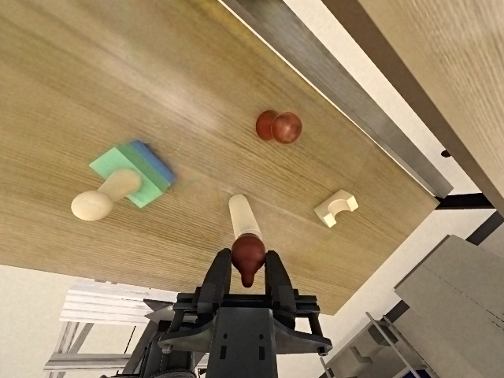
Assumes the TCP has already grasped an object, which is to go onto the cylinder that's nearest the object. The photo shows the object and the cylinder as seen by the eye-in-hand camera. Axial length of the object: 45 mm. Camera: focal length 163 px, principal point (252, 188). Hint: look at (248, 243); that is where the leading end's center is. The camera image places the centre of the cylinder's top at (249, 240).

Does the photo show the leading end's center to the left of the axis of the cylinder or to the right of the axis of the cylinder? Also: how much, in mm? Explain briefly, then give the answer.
Leading end at (248, 243), cylinder at (249, 240)
Gap along the axis ≈ 12.4 mm
Pushed straight on, it lands at (246, 235)
Its miss has a component of 1.8 px to the left
Scale that way ≈ 0.93 px/mm
Offset = 1.8 / 0.93 = 1.9 mm
So: Left, 1.9 mm

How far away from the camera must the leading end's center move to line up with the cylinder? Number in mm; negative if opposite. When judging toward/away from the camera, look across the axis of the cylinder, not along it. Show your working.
Leading end at (248, 243), cylinder at (249, 240)
Gap along the axis ≈ 12.4 mm
Pushed straight on, it lands at (246, 235)
Its miss has a component of 6.2 px nearer to the camera
Scale that way ≈ 0.72 px/mm
Offset = 6.2 / 0.72 = 8.6 mm
So: 8.6

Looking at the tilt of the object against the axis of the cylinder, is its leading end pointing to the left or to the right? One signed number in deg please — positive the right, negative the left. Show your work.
Leading end at (248, 243)
30 mm back along its center line: (247, 268)
If it were straight, that would be at (255, 267)
The difference has a component of 7.7 px to the left
At about 1.21 px/mm, that's 7.7 / 1.21 = 6.4 mm
Its rear end leans asin(6.4 / 30) = 12° that way, so its leading end points to the right
So: 12

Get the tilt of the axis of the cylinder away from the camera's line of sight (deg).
42°

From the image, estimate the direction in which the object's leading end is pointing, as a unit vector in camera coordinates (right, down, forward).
[0.00, -0.39, 0.92]
